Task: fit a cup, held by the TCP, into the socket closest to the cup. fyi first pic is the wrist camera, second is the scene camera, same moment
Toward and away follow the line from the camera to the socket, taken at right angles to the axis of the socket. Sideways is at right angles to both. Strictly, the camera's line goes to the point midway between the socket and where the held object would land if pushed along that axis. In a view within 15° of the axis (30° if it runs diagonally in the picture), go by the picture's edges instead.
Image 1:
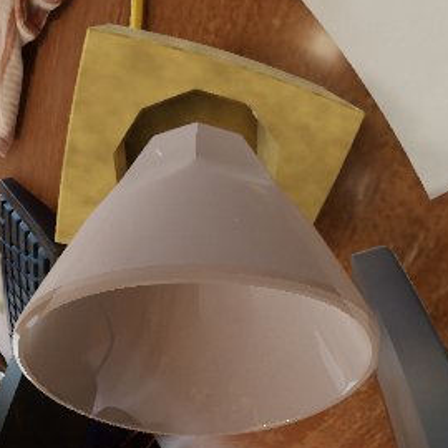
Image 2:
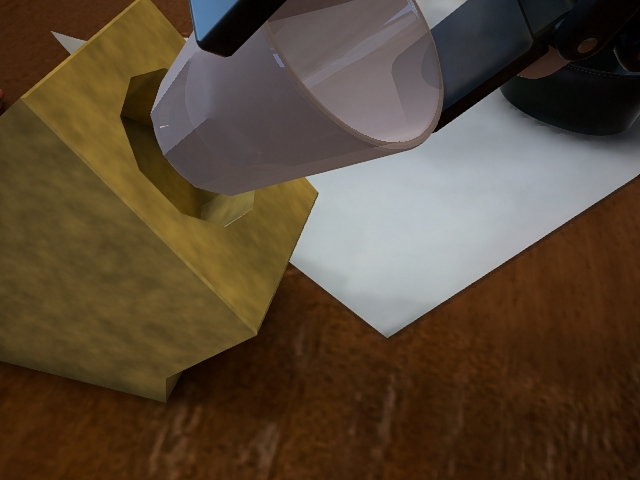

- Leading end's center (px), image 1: [198, 181]
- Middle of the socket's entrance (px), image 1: [197, 173]
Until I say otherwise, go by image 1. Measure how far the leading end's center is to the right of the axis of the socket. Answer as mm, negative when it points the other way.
0
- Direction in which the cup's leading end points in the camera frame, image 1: [0.01, -0.65, 0.76]
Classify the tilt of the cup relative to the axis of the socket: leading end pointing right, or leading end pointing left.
Right
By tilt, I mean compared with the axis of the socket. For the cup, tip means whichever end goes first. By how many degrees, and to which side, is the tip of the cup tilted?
6.2° to the right
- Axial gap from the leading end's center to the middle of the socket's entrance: 6 mm
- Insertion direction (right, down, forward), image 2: [-0.74, 0.40, 0.54]
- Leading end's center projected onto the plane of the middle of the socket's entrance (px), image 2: [193, 144]
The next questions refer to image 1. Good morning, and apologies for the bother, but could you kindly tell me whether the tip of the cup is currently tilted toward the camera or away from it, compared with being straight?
Toward
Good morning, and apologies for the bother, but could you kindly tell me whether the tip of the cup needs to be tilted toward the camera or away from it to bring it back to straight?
Away
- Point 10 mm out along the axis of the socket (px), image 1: [200, 189]
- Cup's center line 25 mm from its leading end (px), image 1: [198, 248]
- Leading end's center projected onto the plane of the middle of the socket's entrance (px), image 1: [196, 172]
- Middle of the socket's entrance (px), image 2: [194, 145]
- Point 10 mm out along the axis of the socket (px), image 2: [219, 128]
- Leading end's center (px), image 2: [207, 135]
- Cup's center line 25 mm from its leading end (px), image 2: [265, 92]
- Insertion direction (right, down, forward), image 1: [-0.07, -0.53, 0.84]
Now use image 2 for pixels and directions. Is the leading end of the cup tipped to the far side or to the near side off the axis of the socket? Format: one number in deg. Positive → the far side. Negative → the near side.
9.6
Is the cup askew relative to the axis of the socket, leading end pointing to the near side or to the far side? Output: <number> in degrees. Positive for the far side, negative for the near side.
9.6
